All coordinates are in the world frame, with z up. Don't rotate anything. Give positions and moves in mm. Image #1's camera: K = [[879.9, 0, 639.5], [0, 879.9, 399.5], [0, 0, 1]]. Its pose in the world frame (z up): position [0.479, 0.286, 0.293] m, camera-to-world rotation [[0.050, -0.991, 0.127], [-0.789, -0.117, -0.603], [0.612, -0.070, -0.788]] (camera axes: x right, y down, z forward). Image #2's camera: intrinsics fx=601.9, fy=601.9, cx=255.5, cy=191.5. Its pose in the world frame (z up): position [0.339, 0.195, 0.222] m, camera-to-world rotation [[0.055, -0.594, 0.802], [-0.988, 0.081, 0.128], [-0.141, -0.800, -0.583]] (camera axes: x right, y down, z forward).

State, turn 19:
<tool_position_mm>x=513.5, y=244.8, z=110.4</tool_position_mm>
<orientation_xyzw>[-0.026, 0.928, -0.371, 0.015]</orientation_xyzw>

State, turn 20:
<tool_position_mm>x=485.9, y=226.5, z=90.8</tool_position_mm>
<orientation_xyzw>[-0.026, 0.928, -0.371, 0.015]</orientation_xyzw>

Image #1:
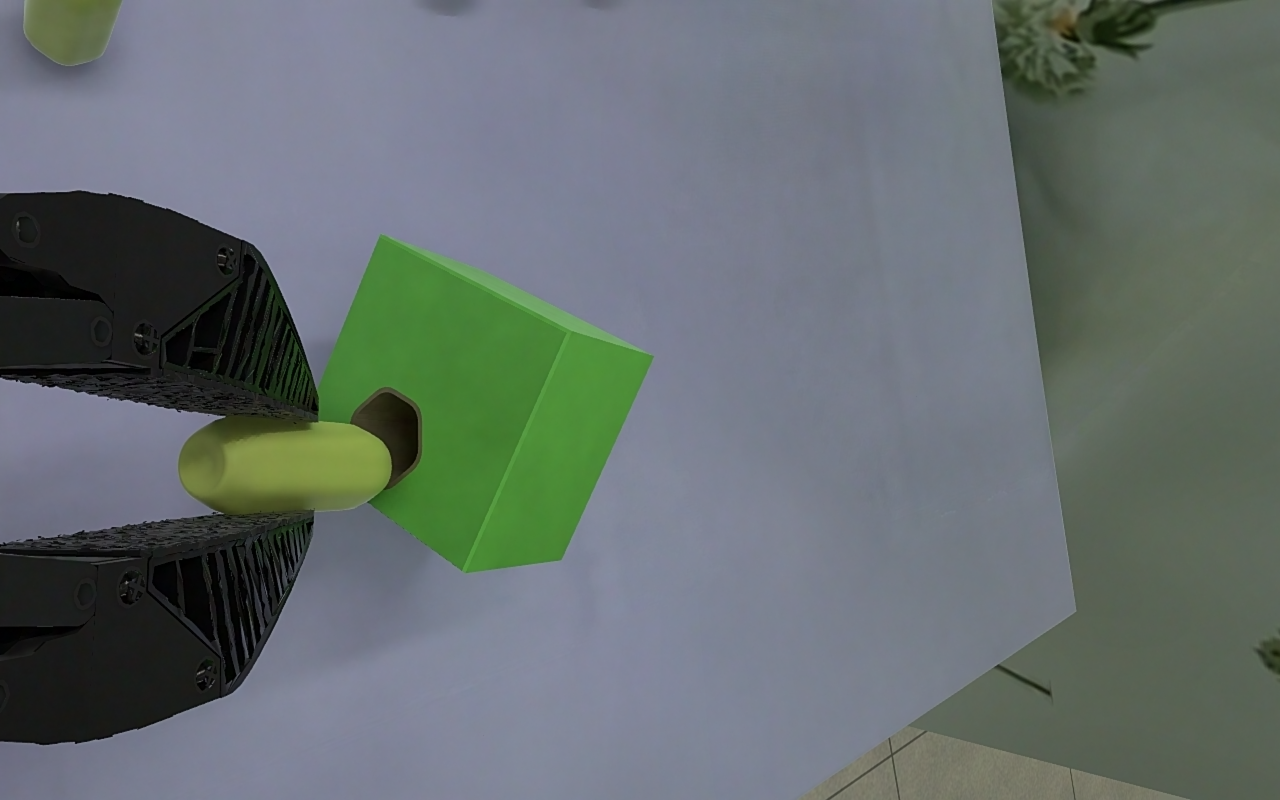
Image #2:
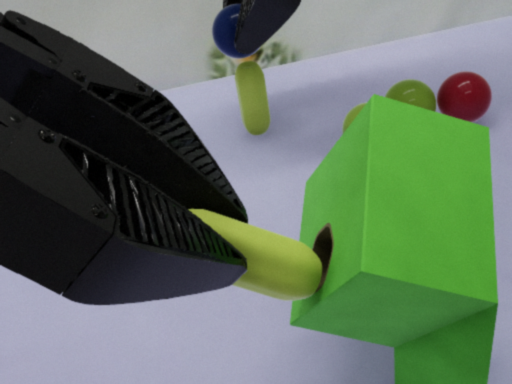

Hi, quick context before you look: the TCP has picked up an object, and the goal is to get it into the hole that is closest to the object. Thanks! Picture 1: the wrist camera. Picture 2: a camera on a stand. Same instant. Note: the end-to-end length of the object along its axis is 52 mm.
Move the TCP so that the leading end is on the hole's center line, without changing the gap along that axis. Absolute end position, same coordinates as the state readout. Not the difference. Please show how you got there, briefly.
Now at x=485.9, y=226.5, z=90.8
Move by x=7.4, y=-0.9, z=2.7
x: 485.9 + 7.4 = 493.3
y: 226.5 - 0.9 = 225.6
z: 90.8 + 2.7 = 93.5
Final answer: x=493.3, y=225.6, z=93.5
